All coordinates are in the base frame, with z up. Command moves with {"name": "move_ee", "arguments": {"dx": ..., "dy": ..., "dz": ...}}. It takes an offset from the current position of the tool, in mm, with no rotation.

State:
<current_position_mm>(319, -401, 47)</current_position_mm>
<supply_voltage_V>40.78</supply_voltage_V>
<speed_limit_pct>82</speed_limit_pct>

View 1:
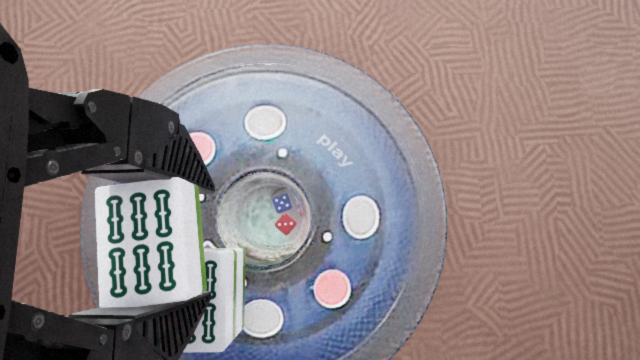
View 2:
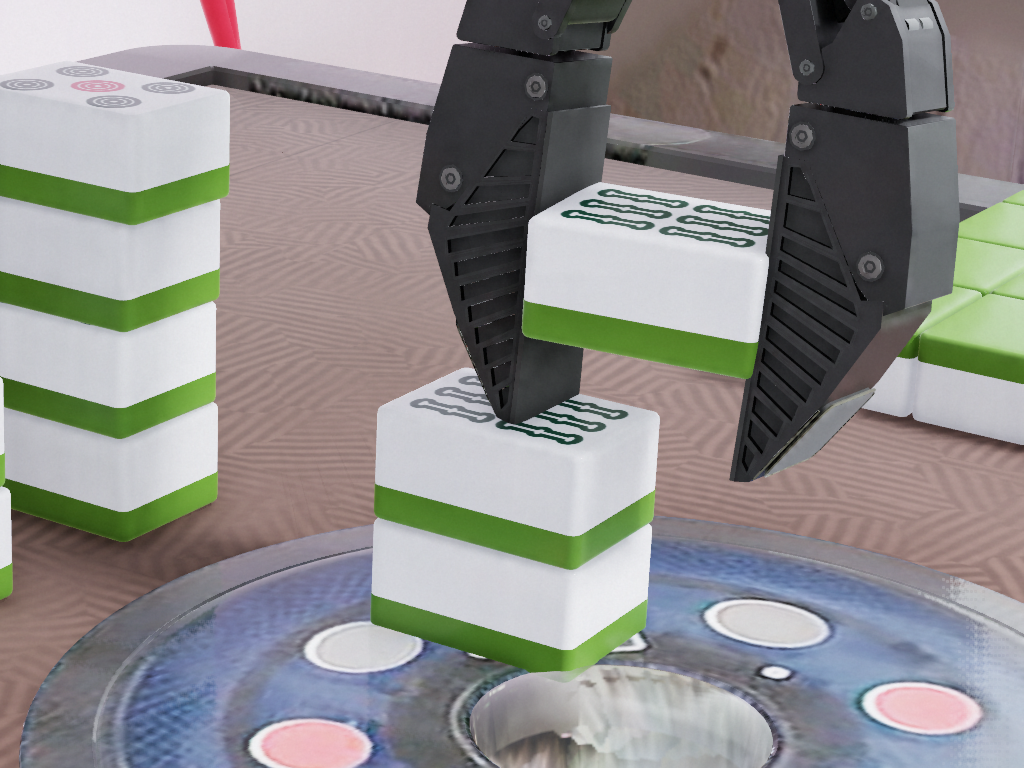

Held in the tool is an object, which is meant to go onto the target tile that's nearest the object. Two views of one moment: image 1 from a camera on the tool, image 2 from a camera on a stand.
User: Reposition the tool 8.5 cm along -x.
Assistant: {"name": "move_ee", "arguments": {"dx": -85, "dy": 0, "dz": 0}}

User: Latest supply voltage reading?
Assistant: 40.78 V
